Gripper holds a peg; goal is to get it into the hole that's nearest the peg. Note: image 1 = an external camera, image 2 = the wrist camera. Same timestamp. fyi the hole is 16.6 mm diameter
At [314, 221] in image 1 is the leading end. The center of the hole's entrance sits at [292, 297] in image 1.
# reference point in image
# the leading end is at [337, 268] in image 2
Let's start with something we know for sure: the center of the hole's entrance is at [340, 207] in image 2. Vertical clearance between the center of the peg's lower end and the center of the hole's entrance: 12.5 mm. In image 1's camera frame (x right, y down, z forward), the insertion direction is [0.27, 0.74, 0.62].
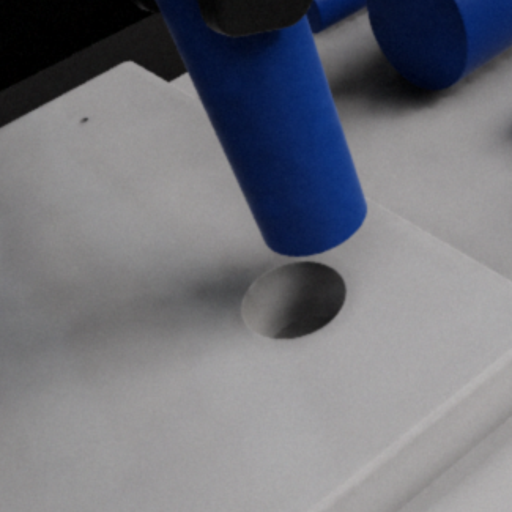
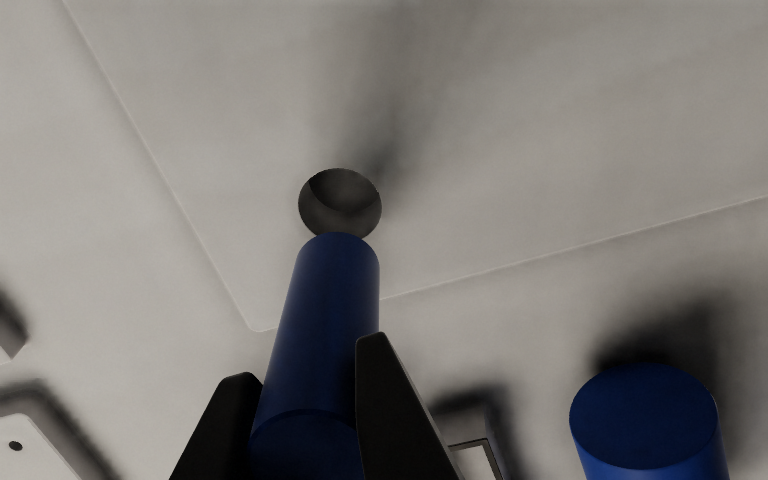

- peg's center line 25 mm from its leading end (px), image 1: [258, 74]
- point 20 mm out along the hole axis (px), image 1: [259, 200]
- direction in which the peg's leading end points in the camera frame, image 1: [0.35, 0.73, 0.59]
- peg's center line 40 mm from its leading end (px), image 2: [318, 410]
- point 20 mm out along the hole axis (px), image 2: [328, 259]
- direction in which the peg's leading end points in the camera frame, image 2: [0.00, -0.44, 0.90]
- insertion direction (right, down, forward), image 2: [0.04, -0.50, 0.86]
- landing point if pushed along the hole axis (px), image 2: [343, 236]
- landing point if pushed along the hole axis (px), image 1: [331, 280]
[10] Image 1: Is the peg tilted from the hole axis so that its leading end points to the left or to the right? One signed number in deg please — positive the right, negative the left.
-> 4
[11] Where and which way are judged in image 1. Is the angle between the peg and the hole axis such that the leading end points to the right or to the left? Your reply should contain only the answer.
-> right
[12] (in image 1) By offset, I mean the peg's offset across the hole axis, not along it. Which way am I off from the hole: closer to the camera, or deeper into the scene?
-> Deeper into the scene.
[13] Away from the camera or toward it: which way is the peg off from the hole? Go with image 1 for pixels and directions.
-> away
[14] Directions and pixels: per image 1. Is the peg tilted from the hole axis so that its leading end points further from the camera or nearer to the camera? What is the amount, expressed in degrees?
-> nearer, 2 deg
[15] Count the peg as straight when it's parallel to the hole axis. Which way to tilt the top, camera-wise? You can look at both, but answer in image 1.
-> Toward the camera.
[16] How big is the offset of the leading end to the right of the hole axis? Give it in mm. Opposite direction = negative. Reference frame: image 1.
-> 6.7
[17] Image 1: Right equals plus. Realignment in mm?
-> -6.7 mm
